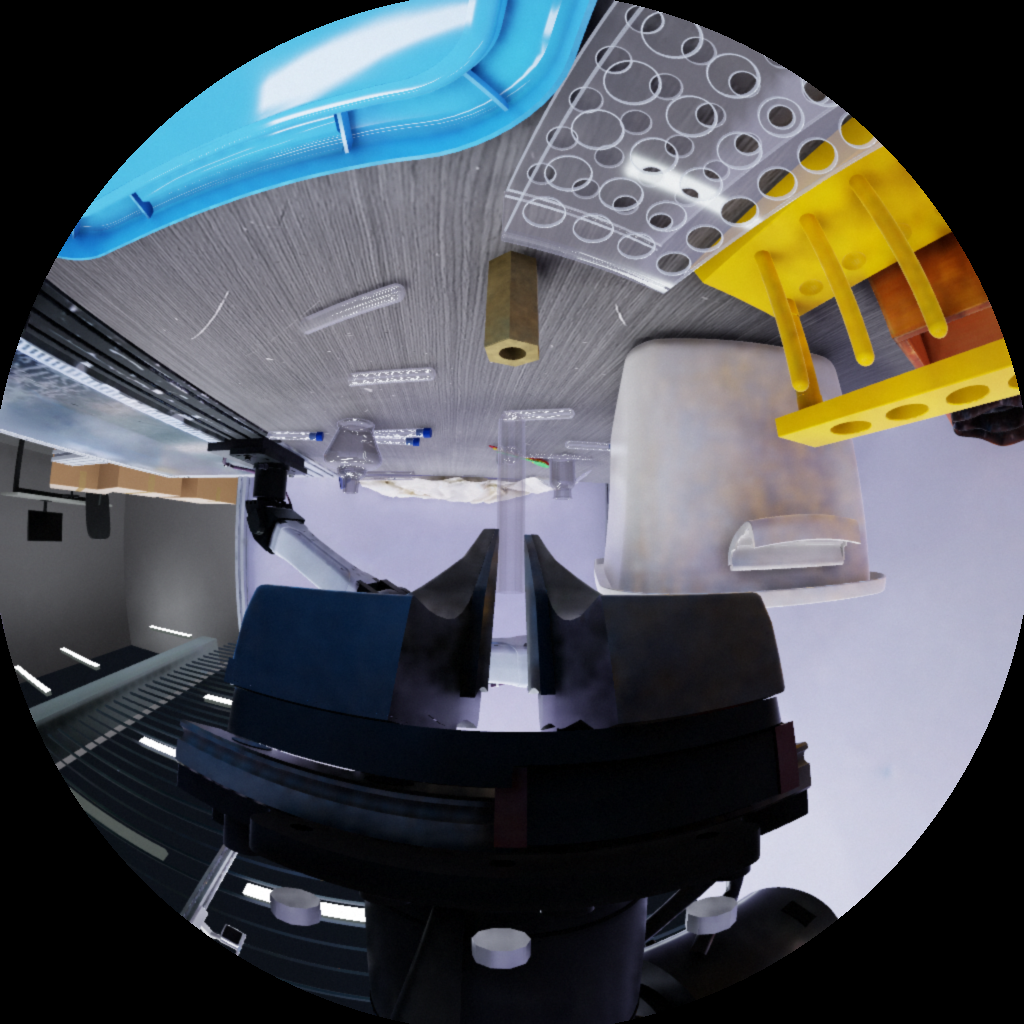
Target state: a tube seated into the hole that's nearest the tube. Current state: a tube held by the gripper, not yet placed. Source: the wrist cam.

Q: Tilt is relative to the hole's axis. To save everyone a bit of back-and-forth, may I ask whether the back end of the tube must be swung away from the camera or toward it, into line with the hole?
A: Away
